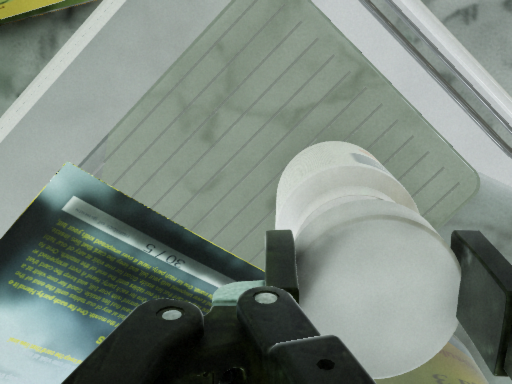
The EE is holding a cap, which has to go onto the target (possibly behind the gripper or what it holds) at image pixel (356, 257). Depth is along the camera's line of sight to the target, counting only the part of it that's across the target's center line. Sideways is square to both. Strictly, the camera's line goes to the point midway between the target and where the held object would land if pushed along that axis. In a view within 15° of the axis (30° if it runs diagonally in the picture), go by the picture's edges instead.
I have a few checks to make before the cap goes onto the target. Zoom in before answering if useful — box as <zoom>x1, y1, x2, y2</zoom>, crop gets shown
<zoom>262, 134, 512, 384</zoom>
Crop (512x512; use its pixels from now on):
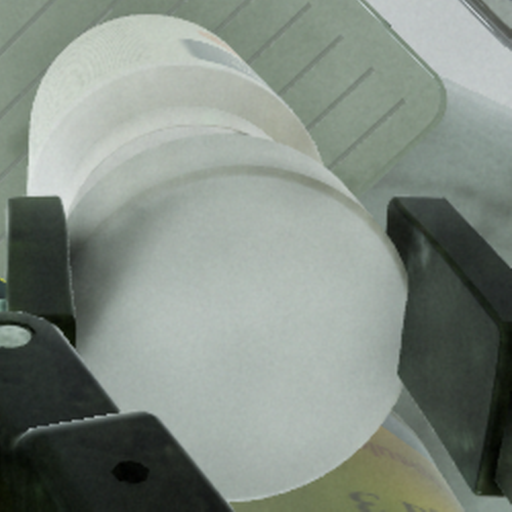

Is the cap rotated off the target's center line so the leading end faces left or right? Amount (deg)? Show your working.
Leading end at (212, 294)
10 mm back along its center line: (225, 324)
If it were straight, that would be at (222, 320)
The difference has a component of 1.2 px right
At about 7.66 px/mm, that's 1.2 / 7.66 = 0.2 mm
Its rear end leans asin(0.2 / 10) = 1° that way, so its leading end points left
=> 1° left

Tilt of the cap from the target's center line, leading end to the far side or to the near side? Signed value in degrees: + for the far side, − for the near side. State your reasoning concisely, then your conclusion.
Leading end at (212, 294)
10 mm back along its center line: (225, 324)
If it were straight, that would be at (222, 320)
The difference has a component of 4.8 px to the far side
At about 7.19 px/mm, that's 4.8 / 7.19 = 0.7 mm
Its rear end leans asin(0.7 / 10) = 4° that way, so its leading end points to the near side
=> -4

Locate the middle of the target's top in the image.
(193, 253)

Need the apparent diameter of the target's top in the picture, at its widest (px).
269

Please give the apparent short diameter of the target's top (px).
250

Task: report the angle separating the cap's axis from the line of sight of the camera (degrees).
25

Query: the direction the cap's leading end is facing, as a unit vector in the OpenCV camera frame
[0.00, -0.26, 0.97]

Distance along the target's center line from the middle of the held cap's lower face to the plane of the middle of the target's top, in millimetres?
18.8 mm

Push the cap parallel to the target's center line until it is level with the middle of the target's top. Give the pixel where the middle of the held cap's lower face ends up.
(195, 252)

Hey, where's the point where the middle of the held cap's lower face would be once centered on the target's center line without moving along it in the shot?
(209, 295)
